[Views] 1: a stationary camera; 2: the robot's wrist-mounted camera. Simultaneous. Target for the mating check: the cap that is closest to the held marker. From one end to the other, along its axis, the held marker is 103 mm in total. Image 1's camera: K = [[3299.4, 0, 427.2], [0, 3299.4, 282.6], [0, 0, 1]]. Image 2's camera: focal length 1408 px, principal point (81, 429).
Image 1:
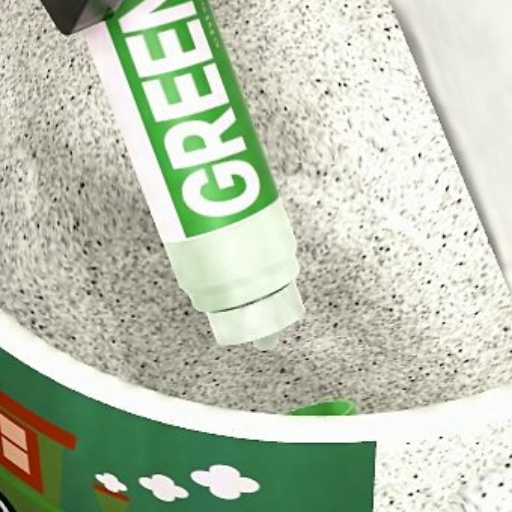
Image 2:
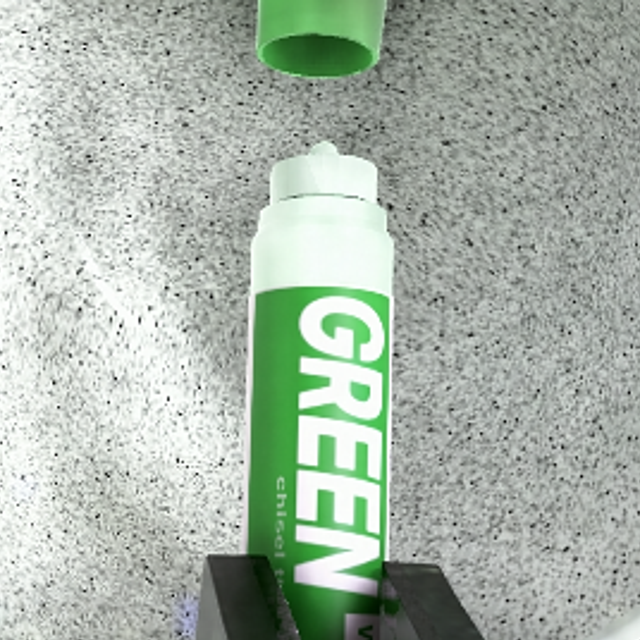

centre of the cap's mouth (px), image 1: (302, 419)
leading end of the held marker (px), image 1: (270, 349)
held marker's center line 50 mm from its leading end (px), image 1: (149, 24)
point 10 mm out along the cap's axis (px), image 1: (282, 354)
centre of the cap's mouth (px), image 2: (316, 56)
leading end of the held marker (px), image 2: (324, 142)
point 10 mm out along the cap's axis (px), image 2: (310, 130)
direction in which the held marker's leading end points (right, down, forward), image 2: [0.05, -0.99, 0.12]
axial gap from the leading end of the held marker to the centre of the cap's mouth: 11.6 mm
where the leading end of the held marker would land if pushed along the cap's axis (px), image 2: (331, 56)
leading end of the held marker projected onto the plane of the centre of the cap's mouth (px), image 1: (293, 424)
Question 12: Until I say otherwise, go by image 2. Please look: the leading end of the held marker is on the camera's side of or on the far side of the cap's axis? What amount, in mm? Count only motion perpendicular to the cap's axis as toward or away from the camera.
camera's side, 0.2 mm
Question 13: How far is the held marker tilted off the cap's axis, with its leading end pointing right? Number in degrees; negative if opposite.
-4
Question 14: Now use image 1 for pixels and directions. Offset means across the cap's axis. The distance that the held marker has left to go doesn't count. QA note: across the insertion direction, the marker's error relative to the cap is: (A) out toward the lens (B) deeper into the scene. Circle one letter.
A
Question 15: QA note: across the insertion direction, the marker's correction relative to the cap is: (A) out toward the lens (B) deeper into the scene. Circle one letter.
B
